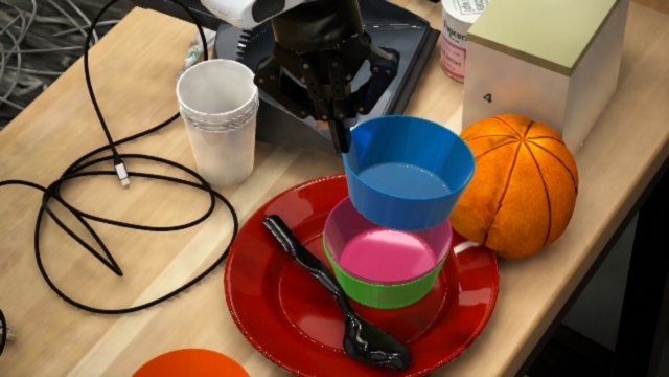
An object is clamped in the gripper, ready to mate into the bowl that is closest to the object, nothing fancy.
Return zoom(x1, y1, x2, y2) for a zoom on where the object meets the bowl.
zoom(340, 110, 600, 370)
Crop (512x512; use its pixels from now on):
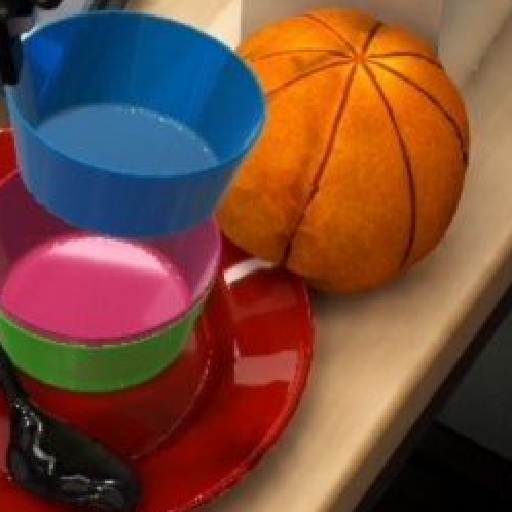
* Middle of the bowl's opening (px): (95, 242)
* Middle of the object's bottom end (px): (120, 173)
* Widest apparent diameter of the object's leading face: 206 px
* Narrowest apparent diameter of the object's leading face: 130 px
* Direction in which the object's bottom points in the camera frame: [-0.11, 0.77, 0.63]
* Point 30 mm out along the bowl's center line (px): (95, 200)
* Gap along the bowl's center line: 51 mm
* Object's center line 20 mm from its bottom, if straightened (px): (121, 143)
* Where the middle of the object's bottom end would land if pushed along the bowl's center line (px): (120, 245)
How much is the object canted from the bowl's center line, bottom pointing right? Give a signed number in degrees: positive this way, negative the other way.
-7
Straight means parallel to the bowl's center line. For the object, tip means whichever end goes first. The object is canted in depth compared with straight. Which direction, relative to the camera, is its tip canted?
Toward the camera
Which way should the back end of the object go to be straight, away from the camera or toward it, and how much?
Toward the camera, 8 degrees.
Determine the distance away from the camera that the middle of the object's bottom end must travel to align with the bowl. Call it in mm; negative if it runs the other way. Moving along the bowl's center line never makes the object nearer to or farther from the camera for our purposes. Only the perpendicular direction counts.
2
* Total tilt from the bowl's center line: 11 deg
